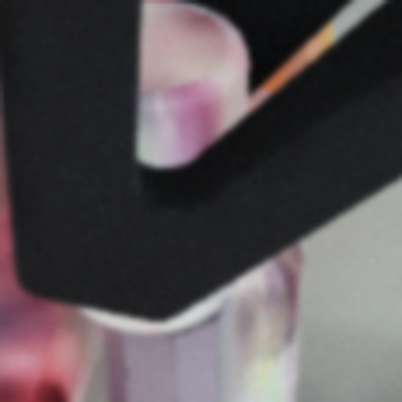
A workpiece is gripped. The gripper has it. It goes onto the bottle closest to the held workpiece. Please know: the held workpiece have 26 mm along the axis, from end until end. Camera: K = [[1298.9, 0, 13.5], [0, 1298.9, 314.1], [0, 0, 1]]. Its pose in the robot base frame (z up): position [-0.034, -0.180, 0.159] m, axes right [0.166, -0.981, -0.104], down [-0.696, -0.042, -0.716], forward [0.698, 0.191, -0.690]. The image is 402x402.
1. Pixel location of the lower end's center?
(148, 277)
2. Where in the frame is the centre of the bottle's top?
(166, 292)
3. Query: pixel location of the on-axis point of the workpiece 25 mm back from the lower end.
(146, 54)
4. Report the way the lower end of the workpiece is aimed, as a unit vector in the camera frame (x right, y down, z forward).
[0.07, 0.72, 0.69]
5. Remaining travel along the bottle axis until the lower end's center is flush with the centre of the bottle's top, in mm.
2.6 mm
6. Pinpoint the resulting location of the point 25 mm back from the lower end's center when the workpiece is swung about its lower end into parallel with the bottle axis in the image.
(138, 56)
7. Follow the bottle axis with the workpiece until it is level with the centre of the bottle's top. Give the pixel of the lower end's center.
(148, 297)
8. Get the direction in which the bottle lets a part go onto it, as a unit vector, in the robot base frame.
[0.00, 0.00, -1.00]
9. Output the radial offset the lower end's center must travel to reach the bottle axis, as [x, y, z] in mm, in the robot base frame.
[0.8, -1.6, 0.0]
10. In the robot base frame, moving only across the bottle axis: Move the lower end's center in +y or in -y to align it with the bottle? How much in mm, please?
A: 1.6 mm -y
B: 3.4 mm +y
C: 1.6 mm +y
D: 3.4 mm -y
A
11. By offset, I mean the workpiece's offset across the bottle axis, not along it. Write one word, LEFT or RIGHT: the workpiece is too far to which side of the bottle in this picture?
LEFT
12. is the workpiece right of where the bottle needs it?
no
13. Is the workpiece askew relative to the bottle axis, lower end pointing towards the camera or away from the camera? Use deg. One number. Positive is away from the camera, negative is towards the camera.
0
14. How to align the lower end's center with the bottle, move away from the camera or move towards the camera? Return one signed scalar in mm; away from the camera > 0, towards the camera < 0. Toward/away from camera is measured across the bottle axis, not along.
+0.6
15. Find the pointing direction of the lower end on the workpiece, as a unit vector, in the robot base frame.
[-0.01, 0.03, -1.00]
